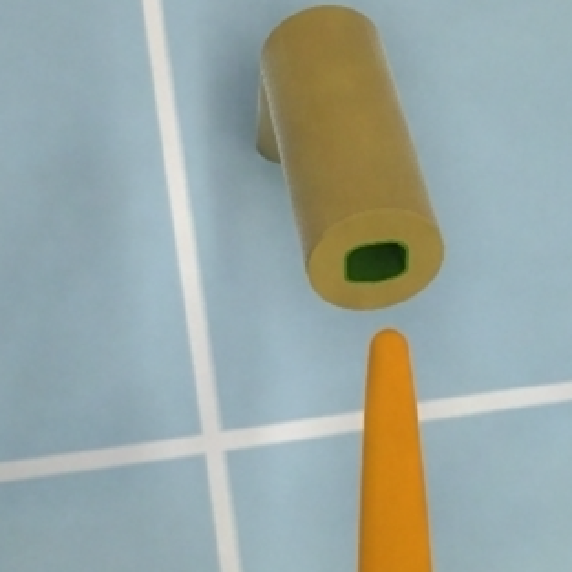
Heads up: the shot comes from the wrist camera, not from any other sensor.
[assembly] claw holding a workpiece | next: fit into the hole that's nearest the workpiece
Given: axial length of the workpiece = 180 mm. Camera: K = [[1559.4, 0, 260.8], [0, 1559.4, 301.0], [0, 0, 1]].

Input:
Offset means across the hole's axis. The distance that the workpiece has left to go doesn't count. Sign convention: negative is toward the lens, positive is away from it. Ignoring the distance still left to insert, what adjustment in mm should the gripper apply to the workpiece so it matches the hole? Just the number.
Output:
2.7

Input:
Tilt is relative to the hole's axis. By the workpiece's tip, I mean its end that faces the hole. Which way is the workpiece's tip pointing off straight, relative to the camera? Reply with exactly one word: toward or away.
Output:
toward

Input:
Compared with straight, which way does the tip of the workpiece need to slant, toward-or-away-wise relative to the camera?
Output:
Away from the camera

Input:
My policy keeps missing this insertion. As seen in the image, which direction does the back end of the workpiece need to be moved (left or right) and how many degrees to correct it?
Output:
Right, 11 degrees
